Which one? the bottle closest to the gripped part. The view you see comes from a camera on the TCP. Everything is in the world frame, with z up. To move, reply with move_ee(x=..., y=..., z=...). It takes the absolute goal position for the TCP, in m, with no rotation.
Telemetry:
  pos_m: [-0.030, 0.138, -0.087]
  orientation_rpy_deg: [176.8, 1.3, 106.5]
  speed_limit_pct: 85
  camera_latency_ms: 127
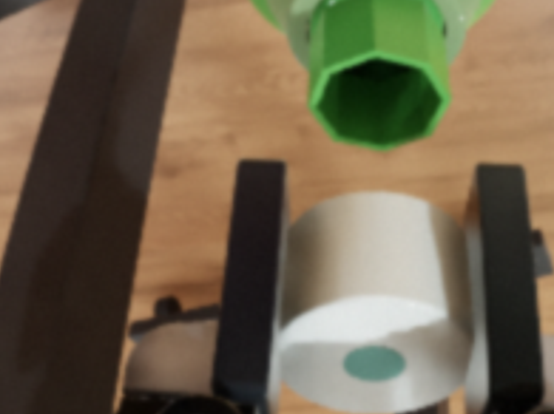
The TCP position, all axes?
[-0.030, 0.138, -0.087]
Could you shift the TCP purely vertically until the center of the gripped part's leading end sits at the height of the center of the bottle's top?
move_ee(x=-0.030, y=0.138, z=-0.114)
